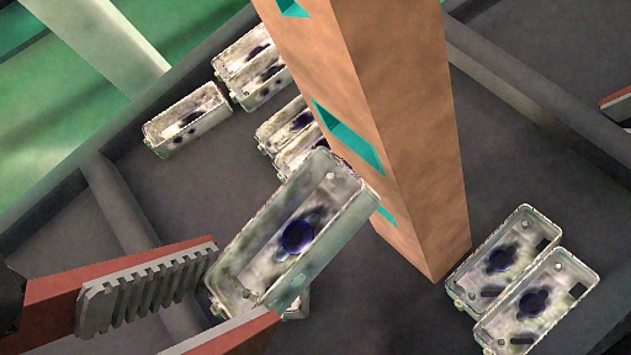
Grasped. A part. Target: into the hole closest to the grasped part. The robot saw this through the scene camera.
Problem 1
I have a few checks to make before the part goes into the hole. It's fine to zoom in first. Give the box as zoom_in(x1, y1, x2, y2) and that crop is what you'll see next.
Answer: zoom_in(170, 0, 500, 330)
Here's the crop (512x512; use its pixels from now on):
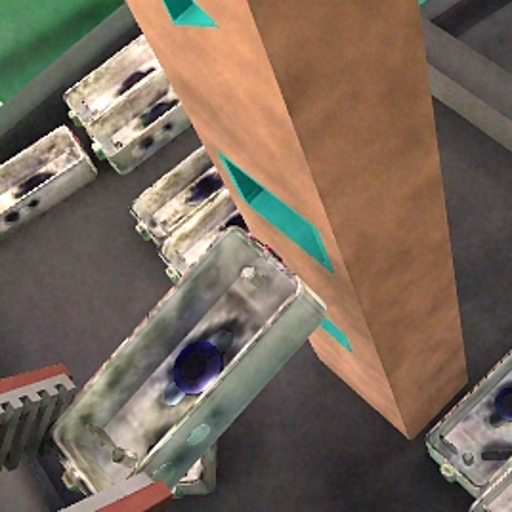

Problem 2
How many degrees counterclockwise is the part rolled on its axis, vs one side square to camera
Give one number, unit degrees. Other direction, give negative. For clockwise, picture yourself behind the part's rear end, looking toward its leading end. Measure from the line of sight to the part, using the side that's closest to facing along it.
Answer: 34

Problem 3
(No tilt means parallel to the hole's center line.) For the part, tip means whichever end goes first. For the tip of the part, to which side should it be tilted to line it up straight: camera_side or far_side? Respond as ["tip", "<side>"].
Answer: ["tip", "far_side"]

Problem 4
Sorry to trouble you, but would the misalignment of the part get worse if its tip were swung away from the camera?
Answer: No

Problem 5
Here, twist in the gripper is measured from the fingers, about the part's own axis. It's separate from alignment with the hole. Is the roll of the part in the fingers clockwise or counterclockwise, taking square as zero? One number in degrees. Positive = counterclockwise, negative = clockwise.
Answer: 9

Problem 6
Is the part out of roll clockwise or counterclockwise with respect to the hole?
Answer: Counterclockwise

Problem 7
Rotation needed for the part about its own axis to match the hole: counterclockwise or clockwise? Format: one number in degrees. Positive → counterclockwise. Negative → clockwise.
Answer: -6

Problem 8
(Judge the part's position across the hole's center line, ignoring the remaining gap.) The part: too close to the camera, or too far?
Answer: Too close

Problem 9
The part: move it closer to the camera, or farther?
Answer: Farther
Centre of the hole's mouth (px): [276, 212]
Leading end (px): [285, 261]
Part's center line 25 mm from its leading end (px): [200, 356]
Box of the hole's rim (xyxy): [223, 156, 328, 268]
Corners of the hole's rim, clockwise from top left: [223, 156], [311, 226], [328, 268], [246, 201]
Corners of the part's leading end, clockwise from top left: [238, 219], [305, 275], [332, 303], [268, 248]
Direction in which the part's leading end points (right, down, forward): [0.67, -0.75, -0.02]
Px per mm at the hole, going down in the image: 4.8
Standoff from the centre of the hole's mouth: 7.5 mm
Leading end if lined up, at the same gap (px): [250, 237]
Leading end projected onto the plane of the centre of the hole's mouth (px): [312, 234]
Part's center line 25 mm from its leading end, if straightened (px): [193, 351]
